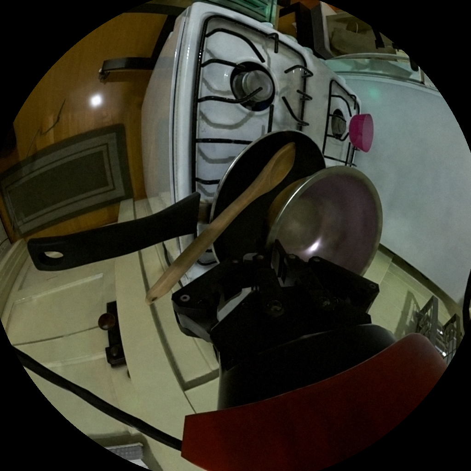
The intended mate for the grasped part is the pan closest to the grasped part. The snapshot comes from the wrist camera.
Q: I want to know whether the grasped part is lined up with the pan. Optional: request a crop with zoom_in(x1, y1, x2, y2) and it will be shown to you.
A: zoom_in(150, 90, 420, 360)
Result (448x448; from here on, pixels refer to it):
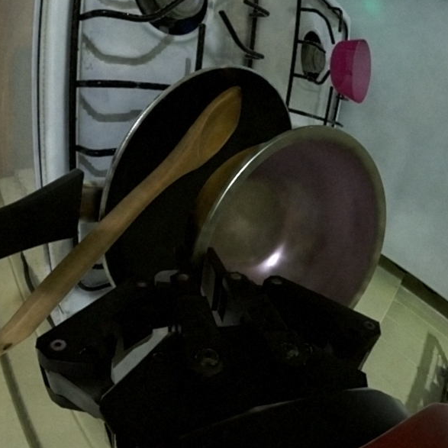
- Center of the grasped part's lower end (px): (247, 223)
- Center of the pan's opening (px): (223, 204)
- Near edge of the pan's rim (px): (123, 150)
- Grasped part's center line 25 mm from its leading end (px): (262, 232)
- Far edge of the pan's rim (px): (270, 231)
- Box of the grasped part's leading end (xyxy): [204, 175, 285, 267]
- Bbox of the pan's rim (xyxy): [102, 69, 292, 310]
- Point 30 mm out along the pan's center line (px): (246, 217)
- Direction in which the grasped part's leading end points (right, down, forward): [-0.18, -0.35, 0.92]
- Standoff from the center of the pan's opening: 34.6 mm
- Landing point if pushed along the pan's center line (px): (221, 208)
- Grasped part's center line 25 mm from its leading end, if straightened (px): (268, 236)

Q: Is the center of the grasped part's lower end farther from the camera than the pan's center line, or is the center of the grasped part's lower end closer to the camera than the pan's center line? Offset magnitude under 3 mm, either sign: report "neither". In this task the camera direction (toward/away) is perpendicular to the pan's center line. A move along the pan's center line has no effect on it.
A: neither

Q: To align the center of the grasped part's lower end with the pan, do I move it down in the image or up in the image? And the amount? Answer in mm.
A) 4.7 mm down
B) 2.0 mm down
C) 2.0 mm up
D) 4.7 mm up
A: D

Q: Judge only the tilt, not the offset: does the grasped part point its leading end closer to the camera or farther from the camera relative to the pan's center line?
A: Farther
